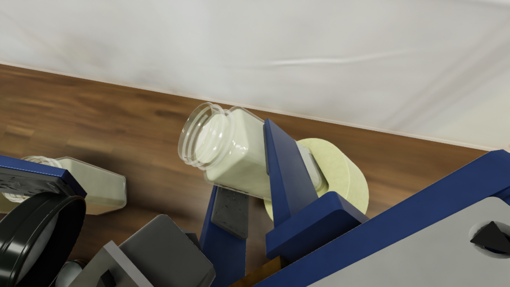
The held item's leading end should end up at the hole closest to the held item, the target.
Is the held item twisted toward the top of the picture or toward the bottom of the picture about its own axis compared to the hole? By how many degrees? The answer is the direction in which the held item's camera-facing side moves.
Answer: 5° down

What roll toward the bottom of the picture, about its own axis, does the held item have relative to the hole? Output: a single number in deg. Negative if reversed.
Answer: +5

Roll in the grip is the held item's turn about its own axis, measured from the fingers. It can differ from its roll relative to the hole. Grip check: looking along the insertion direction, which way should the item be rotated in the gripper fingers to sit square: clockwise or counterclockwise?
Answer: Counterclockwise

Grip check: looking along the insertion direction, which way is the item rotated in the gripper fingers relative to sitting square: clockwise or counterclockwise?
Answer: Clockwise

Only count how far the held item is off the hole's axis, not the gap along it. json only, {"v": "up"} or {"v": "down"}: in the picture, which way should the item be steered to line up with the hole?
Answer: {"v": "down"}

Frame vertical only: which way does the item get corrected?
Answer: Toward the bottom

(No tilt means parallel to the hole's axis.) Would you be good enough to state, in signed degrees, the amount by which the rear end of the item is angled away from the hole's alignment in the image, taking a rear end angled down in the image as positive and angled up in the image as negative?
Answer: +4°

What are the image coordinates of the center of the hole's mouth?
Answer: (300, 181)

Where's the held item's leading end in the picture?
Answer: (297, 176)

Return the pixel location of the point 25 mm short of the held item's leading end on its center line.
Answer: (278, 168)

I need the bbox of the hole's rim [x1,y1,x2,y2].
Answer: [275, 150, 331, 215]

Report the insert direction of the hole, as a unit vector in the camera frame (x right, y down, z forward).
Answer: [0.67, 0.42, 0.61]

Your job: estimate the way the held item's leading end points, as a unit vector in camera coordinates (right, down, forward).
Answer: [0.70, 0.35, 0.62]

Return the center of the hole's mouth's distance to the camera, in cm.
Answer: 19.2 cm

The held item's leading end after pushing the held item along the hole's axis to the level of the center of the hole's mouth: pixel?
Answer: (301, 179)
